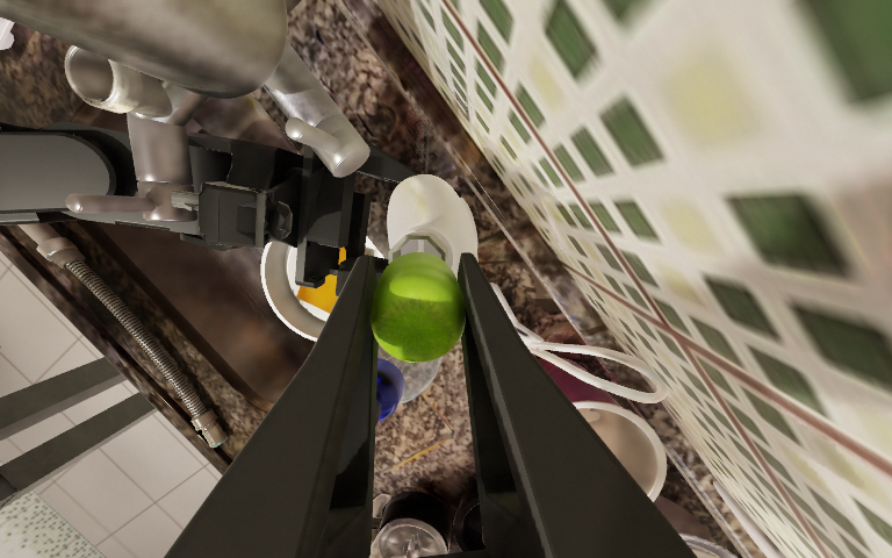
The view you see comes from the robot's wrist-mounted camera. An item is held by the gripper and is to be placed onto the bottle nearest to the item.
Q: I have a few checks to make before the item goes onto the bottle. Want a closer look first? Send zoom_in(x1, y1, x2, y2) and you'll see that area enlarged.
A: zoom_in(340, 200, 510, 370)
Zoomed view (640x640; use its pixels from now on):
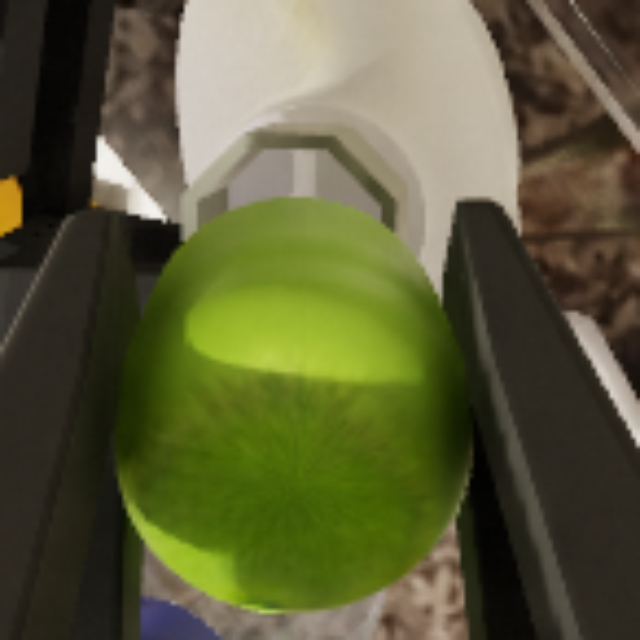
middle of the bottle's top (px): (288, 242)
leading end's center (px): (295, 341)
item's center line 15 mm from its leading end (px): (296, 405)
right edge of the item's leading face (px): (443, 335)
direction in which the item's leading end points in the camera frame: [-0.09, -0.29, 0.95]
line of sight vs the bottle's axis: 15°
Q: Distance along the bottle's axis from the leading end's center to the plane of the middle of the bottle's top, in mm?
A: Unclear from nearly end-on: about 0 to 10 mm. A look from the side would help.
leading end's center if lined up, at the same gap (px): (277, 251)
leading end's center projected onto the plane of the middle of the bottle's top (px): (304, 327)
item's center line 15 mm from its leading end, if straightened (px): (259, 391)
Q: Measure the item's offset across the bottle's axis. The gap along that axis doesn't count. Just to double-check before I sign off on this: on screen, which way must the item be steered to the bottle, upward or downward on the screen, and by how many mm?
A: Upward, 8 mm
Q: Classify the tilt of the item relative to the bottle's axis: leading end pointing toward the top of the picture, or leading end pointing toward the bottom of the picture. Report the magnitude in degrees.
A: 4° up
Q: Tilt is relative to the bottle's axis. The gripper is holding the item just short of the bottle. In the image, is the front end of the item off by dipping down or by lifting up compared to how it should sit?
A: up
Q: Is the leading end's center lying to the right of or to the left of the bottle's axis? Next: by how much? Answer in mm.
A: 1 mm right
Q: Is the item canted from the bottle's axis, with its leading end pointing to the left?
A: yes
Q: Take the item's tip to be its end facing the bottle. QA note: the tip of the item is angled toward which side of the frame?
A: Left
